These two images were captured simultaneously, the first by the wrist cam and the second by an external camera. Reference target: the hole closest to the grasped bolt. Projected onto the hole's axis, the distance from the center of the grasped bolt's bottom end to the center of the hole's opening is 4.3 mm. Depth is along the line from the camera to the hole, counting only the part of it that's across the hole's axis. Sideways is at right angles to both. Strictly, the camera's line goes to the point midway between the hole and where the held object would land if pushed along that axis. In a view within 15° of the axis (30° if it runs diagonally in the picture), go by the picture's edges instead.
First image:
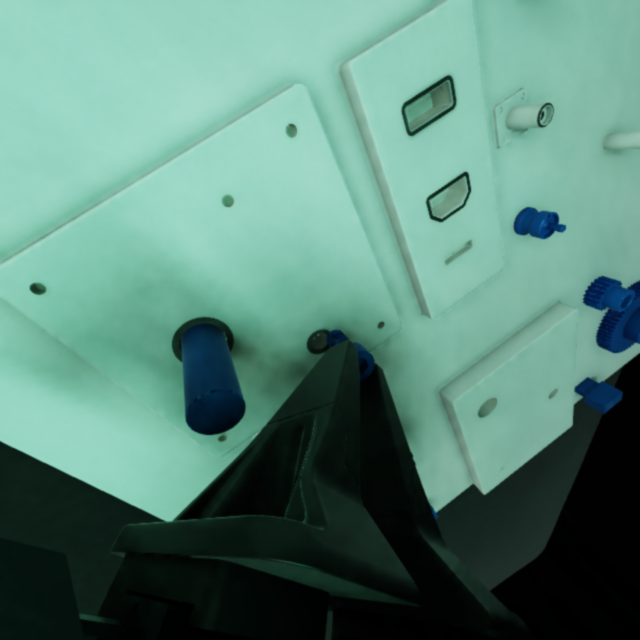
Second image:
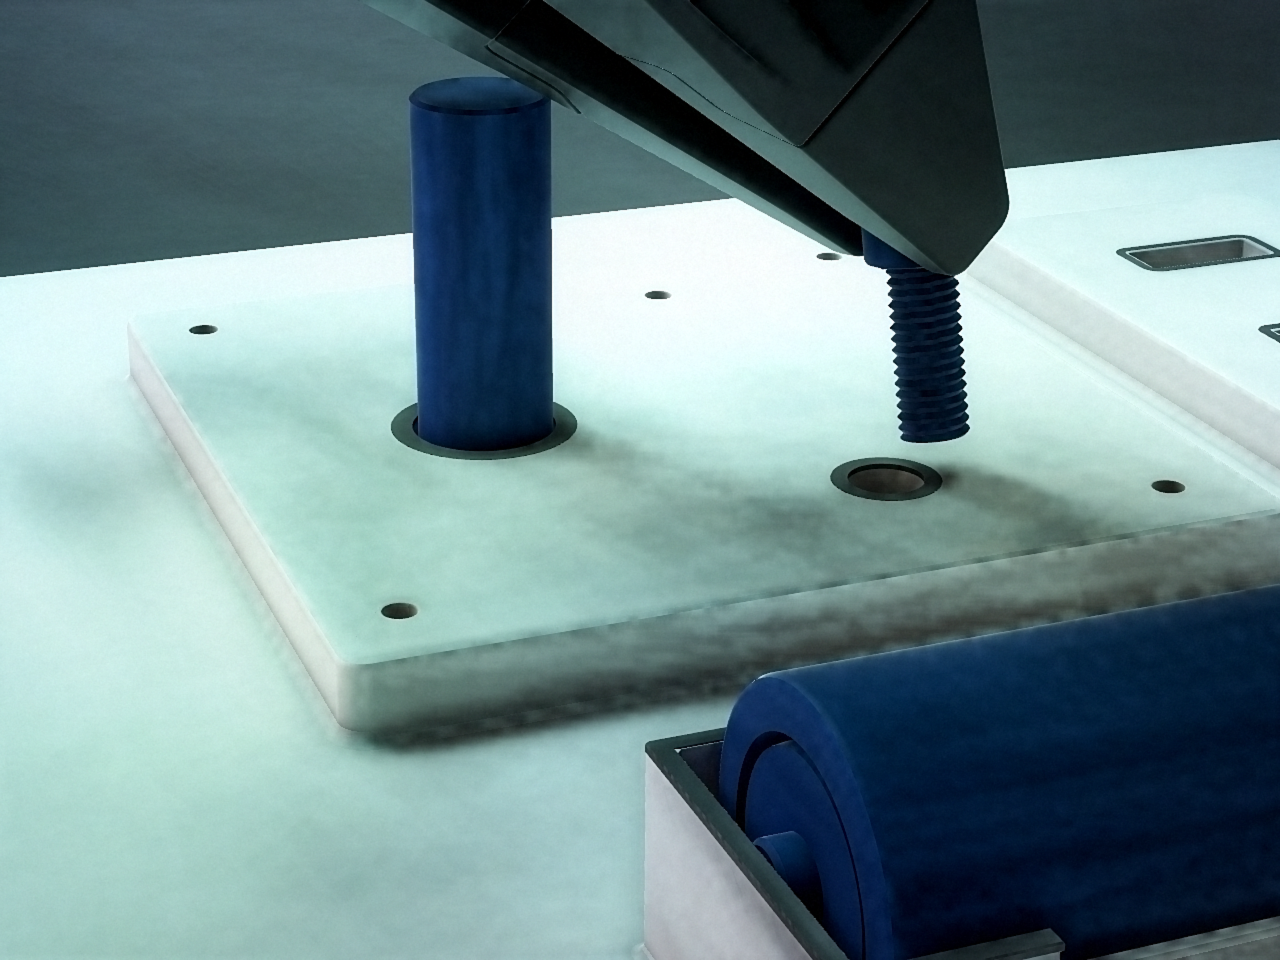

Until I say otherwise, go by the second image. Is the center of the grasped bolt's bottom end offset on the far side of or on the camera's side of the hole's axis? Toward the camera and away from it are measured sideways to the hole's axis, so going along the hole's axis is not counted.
far side
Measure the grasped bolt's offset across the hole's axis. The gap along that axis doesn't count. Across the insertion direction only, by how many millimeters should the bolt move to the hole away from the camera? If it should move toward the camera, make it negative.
-3.6 mm
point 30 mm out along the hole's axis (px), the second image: (898,225)
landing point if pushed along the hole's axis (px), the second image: (932,468)
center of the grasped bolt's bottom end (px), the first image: (334,337)
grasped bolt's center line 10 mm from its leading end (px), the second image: (927,348)
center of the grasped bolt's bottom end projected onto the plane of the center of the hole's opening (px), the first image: (330,333)
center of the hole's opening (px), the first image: (320,342)
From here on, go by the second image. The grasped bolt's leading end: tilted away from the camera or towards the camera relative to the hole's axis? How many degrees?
8° towards
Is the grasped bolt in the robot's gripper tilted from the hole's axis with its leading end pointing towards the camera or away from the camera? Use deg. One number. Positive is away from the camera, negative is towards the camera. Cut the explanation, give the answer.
-8
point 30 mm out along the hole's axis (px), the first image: (350,381)
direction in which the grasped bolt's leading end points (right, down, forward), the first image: [-0.26, -0.32, 0.91]
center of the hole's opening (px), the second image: (886,478)
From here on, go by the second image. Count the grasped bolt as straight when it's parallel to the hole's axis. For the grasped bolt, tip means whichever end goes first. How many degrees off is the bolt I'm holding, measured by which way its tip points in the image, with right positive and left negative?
7°
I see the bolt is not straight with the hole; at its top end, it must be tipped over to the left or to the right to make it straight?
It must be tipped to the right.
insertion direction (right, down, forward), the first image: [-0.38, -0.43, 0.82]
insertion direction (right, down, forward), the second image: [-0.01, 0.92, 0.39]
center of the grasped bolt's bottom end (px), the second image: (934,434)
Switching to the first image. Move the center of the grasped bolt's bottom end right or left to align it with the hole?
left
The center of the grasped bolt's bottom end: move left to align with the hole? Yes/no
yes
